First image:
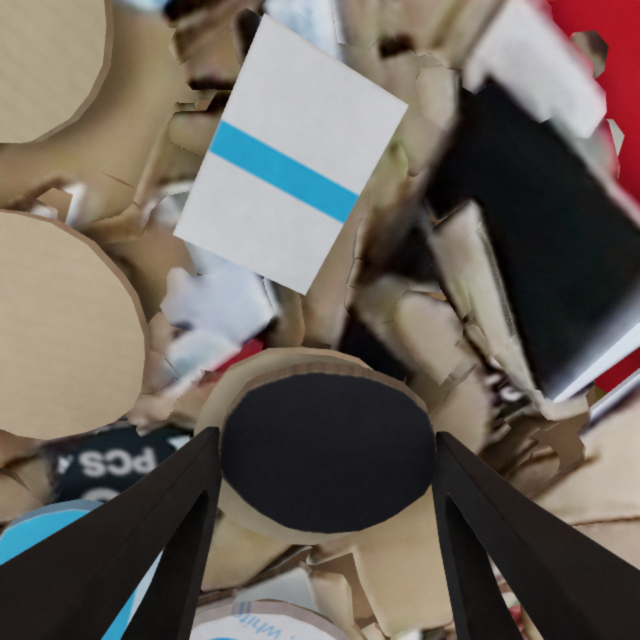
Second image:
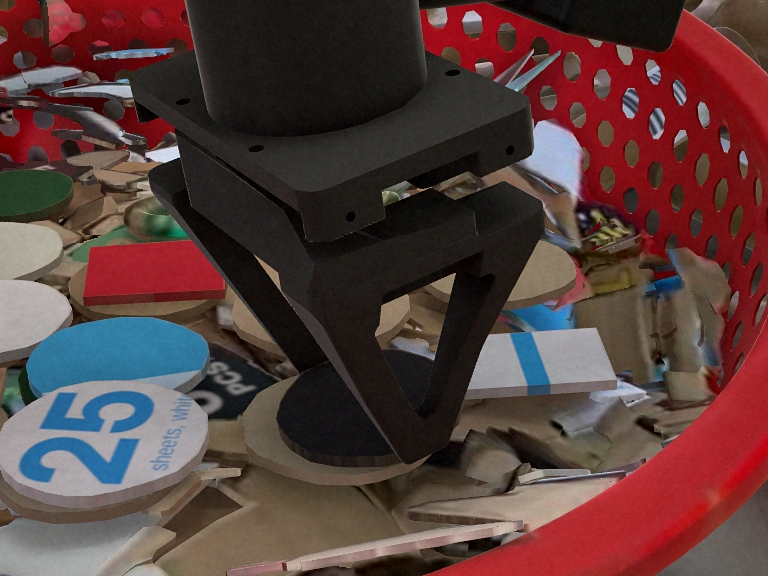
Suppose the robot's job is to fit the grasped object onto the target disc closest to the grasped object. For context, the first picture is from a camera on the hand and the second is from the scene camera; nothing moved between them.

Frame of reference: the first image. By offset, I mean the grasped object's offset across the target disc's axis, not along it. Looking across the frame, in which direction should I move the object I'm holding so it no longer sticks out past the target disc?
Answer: To the left.
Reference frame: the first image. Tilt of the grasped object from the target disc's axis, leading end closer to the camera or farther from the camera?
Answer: closer
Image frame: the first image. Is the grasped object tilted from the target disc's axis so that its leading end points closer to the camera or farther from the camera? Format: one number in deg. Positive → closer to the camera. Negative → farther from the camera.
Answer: 7
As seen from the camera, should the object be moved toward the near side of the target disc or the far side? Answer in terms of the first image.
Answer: far
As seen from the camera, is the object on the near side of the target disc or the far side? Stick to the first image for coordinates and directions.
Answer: near
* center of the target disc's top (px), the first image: (302, 456)
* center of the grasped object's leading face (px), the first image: (327, 449)
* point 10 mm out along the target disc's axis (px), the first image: (299, 481)
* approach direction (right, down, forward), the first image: [0.02, -0.35, 0.94]
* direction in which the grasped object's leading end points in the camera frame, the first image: [0.03, -0.46, 0.89]
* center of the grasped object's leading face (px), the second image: (370, 411)
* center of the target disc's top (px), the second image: (344, 416)
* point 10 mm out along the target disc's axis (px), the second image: (343, 387)
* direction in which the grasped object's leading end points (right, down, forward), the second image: [0.12, 0.86, 0.50]
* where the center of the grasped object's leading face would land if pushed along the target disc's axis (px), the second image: (370, 421)
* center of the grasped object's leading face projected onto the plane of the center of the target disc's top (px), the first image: (327, 440)
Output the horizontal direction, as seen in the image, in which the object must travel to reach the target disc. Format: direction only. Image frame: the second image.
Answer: left
